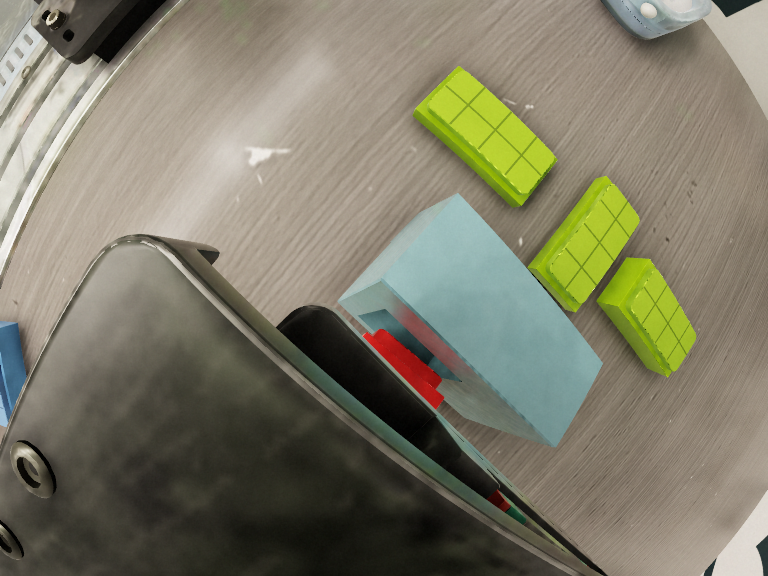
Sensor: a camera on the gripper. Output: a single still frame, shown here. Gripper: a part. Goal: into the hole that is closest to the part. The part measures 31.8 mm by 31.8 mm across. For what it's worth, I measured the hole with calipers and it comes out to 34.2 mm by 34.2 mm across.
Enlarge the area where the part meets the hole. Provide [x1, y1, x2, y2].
[330, 240, 540, 450]
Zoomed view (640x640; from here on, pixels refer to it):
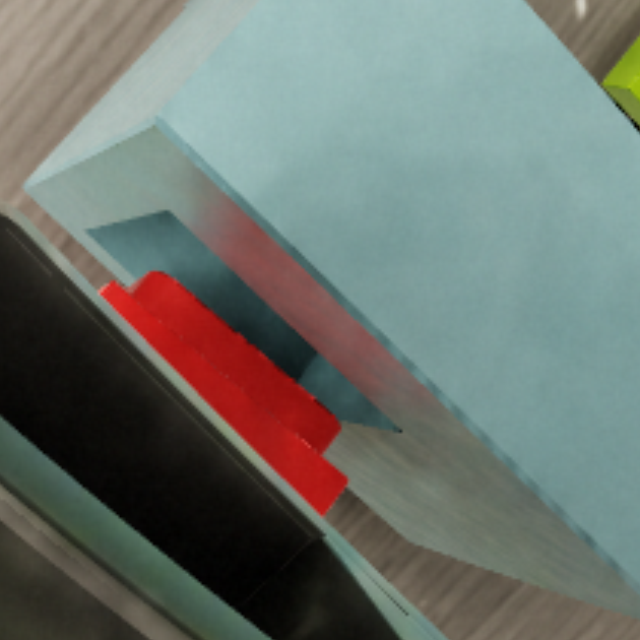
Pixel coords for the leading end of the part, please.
[224, 356]
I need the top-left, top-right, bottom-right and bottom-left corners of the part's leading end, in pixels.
[115, 295], [159, 262], [353, 426], [275, 431]
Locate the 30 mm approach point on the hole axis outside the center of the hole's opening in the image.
[56, 530]
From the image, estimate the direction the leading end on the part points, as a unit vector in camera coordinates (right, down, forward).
[0.62, -0.71, 0.33]
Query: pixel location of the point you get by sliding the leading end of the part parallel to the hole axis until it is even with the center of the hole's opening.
[239, 337]
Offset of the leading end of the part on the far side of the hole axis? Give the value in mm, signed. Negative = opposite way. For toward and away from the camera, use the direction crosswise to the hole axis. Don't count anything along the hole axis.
2.1
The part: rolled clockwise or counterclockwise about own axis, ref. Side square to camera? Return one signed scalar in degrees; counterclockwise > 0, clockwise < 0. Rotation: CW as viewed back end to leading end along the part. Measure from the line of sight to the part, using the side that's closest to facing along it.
-9
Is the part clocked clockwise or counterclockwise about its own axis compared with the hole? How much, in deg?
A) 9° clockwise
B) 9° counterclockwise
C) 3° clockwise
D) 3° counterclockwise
B
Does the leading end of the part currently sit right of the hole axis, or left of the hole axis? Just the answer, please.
right
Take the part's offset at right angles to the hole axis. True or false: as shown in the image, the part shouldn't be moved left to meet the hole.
False
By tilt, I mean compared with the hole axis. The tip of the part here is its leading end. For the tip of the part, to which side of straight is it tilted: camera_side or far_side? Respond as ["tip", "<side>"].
["tip", "far_side"]
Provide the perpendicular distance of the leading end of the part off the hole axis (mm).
2.8 mm
